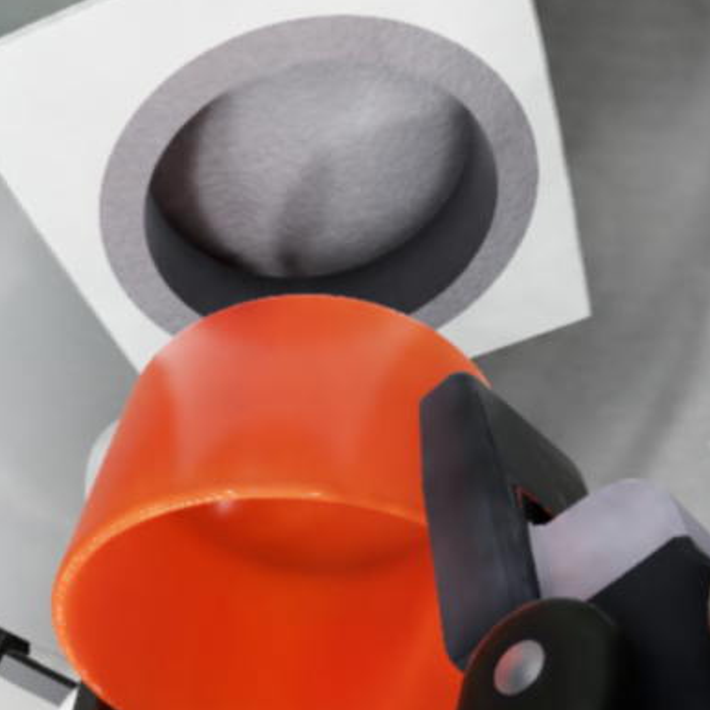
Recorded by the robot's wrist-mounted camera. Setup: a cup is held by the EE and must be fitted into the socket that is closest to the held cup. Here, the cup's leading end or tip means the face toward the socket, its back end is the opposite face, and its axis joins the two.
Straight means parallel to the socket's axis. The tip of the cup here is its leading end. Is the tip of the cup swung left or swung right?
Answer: It's swung right.
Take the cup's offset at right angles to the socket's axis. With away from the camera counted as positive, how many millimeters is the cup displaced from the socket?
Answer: 8 mm
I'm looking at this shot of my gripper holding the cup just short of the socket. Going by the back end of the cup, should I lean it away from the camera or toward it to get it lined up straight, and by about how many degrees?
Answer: Away from the camera, 12°
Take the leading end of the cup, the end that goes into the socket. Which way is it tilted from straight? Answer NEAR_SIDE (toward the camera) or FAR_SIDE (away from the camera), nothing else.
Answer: FAR_SIDE
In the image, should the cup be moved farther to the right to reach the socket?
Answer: Yes
